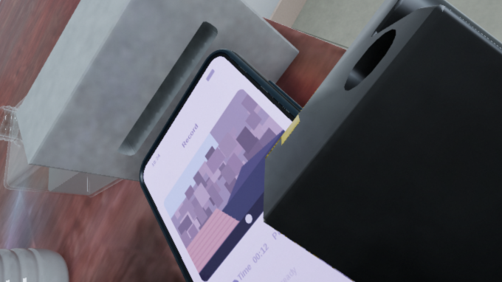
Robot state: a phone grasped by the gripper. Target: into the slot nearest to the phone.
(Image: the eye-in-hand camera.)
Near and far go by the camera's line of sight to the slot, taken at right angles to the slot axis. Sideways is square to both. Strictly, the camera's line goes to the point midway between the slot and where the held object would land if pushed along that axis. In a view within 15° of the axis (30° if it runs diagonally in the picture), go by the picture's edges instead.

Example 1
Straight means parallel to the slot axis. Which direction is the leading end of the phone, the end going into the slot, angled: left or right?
right

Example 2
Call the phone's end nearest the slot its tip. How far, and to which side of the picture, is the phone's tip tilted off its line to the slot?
1.9° to the right

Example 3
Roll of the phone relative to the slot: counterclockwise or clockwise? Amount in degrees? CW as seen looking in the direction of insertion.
Counterclockwise, 4.7°

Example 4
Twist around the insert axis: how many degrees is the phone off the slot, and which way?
4.7°, counterclockwise

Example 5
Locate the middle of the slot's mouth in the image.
[166, 93]

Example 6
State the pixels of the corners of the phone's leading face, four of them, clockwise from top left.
[210, 49], [225, 56], [154, 166], [138, 164]

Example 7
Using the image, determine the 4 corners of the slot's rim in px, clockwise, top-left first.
[204, 19], [220, 30], [133, 156], [115, 152]

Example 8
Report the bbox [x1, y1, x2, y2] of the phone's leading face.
[138, 49, 225, 166]

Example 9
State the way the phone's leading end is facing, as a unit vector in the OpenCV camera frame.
[-0.52, -0.60, 0.61]

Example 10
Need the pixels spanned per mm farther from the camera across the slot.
1.7

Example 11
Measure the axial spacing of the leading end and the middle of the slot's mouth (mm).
14.3 mm

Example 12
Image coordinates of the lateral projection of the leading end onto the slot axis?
[179, 109]

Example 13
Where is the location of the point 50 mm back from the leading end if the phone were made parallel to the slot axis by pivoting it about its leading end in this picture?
[238, 187]

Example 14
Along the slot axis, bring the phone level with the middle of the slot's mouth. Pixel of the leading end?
[167, 96]

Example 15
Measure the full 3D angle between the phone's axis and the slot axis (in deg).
2.0°
